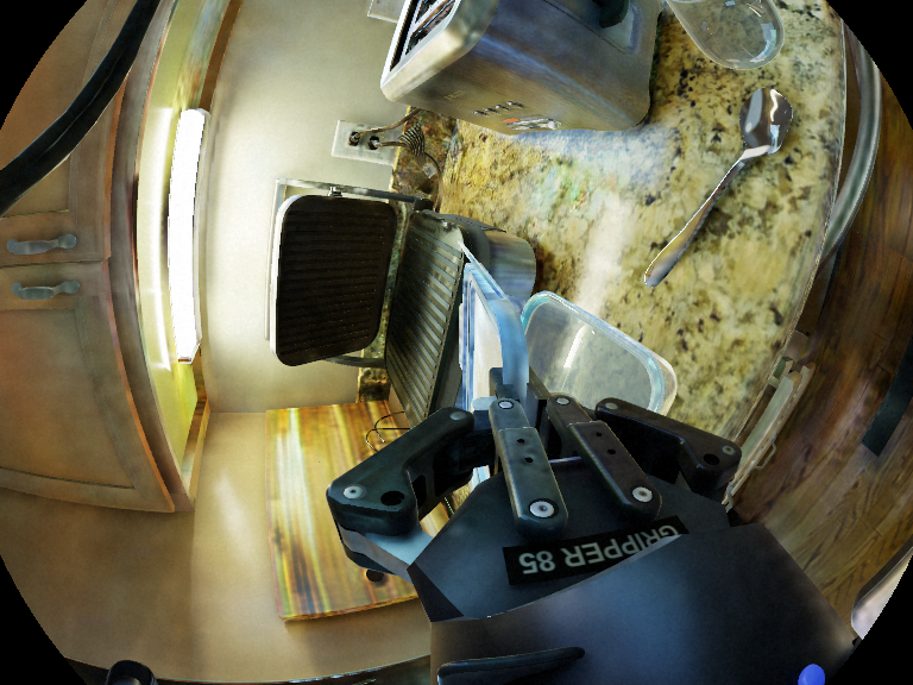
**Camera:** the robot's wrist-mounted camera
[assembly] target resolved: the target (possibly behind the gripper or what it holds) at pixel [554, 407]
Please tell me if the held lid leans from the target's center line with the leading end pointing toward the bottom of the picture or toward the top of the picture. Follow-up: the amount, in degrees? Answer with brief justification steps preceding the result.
Leading end at x=490, y=395
20 mm back along its center line: x=462, y=397
If it were straight, that would be at x=465, y=397
The difference has a component of 0.8 px toward the top of the picture
At about 1.41 px/mm, that's 0.8 / 1.41 = 0.6 mm
Its back end leans asin(0.6 / 20) = 2° that way, so its leading end points toward the bottom of the picture
Final answer: 2° down
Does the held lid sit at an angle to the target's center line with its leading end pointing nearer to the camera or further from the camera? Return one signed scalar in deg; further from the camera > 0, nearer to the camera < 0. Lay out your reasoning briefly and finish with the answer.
If it were straight, the held lid would be seen about 57° from end-on
It's seen about 81° from end-on
Its back end leans 81 - 57 = 24° further from the camera, so its leading end points nearer to the camera
Final answer: -24
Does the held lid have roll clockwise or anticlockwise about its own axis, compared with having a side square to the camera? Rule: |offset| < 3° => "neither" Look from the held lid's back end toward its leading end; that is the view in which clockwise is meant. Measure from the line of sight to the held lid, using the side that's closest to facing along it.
Clockwise
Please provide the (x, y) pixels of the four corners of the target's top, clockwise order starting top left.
x=529, y=281, x=676, y=370, x=572, y=540, x=484, y=425
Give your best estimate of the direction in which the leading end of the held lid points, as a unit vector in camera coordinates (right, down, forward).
[1.00, -0.03, 0.07]
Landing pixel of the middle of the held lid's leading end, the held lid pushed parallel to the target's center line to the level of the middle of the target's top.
x=554, y=390
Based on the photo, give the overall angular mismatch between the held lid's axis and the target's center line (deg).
23
